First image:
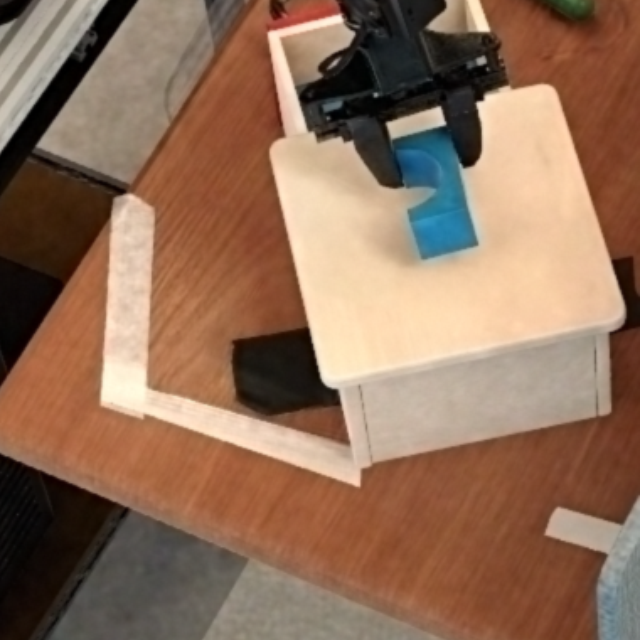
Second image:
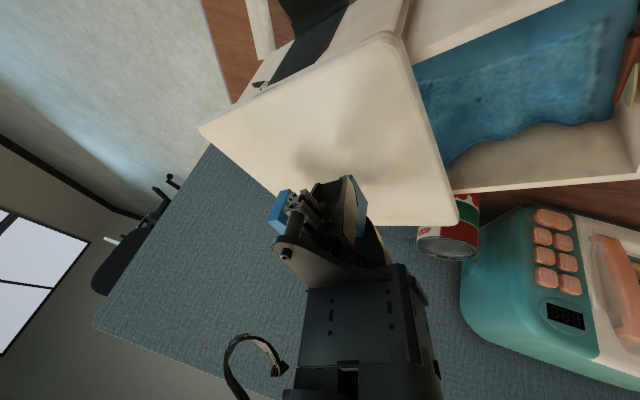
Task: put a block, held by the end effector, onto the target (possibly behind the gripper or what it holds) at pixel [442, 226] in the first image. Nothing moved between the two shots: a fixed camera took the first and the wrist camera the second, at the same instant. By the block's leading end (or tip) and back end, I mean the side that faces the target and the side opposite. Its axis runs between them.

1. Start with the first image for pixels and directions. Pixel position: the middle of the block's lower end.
(440, 211)

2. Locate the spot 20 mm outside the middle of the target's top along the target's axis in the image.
(440, 203)

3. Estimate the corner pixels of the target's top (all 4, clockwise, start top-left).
(267, 139), (555, 78), (628, 318), (323, 382)

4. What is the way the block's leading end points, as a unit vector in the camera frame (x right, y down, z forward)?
[0.28, 0.65, 0.70]

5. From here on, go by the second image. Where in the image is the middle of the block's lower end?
(322, 196)

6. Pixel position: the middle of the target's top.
(329, 179)

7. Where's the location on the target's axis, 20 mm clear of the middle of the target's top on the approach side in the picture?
(321, 202)

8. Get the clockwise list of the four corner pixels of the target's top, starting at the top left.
(193, 129), (392, 35), (461, 228), (309, 225)

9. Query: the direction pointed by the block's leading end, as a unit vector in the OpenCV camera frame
[0.22, -0.76, 0.61]

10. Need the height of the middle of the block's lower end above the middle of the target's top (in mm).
15.1 mm

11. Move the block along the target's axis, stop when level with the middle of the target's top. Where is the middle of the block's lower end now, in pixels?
(328, 179)

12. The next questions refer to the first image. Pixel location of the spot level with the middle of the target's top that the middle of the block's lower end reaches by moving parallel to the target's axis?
(442, 228)

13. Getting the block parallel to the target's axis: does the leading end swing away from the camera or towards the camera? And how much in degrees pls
away, 8°

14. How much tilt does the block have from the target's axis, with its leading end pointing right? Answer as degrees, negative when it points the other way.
8

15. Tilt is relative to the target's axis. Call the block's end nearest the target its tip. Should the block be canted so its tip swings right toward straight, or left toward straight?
Left

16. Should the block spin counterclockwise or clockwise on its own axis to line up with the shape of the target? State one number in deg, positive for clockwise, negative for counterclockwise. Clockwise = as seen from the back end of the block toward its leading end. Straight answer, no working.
-2

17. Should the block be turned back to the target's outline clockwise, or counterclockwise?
counterclockwise

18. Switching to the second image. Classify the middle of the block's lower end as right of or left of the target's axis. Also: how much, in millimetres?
left, 0.9 mm

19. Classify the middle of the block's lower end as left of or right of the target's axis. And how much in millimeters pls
left, 0.9 mm

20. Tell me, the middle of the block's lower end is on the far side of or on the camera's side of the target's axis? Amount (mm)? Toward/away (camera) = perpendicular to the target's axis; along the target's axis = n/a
far side, 0.7 mm
